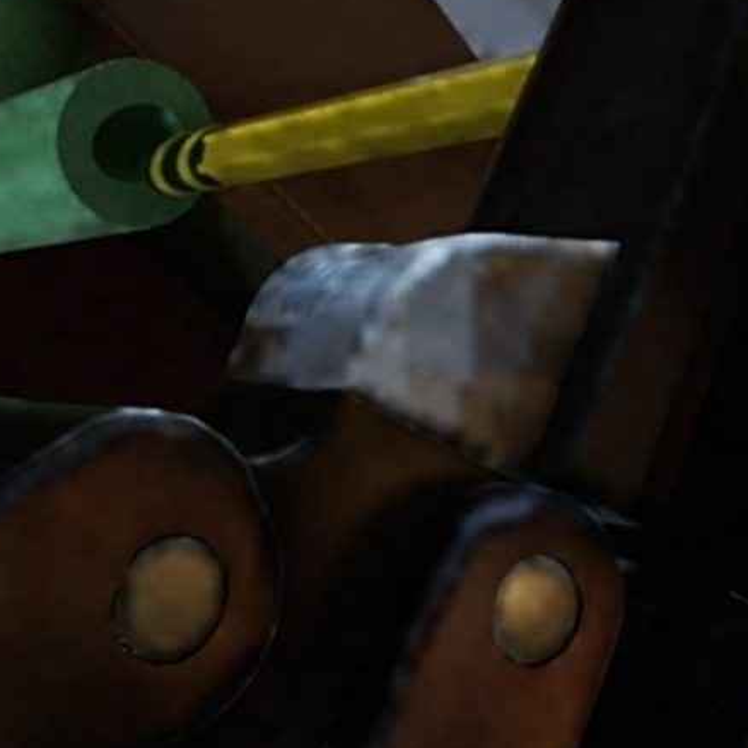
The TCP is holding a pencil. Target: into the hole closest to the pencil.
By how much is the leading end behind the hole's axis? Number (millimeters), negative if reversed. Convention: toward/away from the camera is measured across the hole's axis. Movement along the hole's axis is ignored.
0

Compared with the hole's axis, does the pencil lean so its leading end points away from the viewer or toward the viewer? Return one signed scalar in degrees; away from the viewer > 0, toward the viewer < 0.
-1

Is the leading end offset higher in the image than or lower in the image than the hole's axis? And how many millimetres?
4 mm lower

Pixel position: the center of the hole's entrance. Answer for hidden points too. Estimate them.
[138, 142]

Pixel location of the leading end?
[175, 168]

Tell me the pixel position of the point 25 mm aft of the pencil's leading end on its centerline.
[287, 144]

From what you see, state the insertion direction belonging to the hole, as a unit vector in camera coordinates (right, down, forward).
[-0.57, 0.13, 0.81]

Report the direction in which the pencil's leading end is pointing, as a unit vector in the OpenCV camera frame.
[-0.59, 0.13, 0.79]

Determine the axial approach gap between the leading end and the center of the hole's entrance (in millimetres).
8

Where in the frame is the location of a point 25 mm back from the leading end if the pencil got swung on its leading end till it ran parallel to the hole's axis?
[281, 144]
